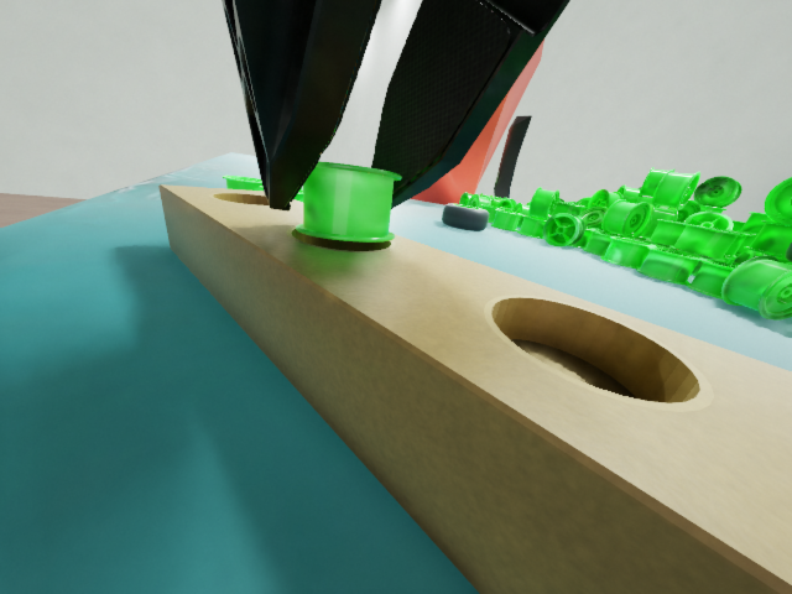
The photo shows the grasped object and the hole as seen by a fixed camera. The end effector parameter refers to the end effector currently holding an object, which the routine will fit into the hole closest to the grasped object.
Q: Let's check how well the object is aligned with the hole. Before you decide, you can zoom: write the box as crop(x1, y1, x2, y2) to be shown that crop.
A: crop(270, 120, 490, 340)
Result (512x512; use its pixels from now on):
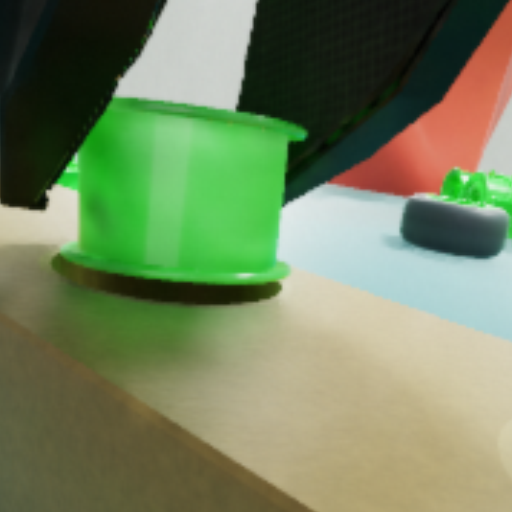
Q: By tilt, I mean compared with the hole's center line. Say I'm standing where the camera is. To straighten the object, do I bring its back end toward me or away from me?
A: Toward
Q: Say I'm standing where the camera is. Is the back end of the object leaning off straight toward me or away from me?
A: Away
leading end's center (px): (179, 264)
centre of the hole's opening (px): (170, 271)
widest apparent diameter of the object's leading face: 231 px
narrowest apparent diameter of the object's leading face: 30 px
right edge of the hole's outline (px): (281, 284)
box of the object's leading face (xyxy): [60, 247, 290, 284]
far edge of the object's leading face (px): (180, 251)
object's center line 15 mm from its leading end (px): (186, 125)
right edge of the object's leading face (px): (290, 273)
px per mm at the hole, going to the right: 8.5
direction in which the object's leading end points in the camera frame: [-0.11, 0.94, 0.33]
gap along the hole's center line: 1.4 mm
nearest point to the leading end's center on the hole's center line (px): (171, 260)
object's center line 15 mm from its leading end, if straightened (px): (190, 126)
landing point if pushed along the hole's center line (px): (178, 275)
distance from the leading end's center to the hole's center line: 1.9 mm
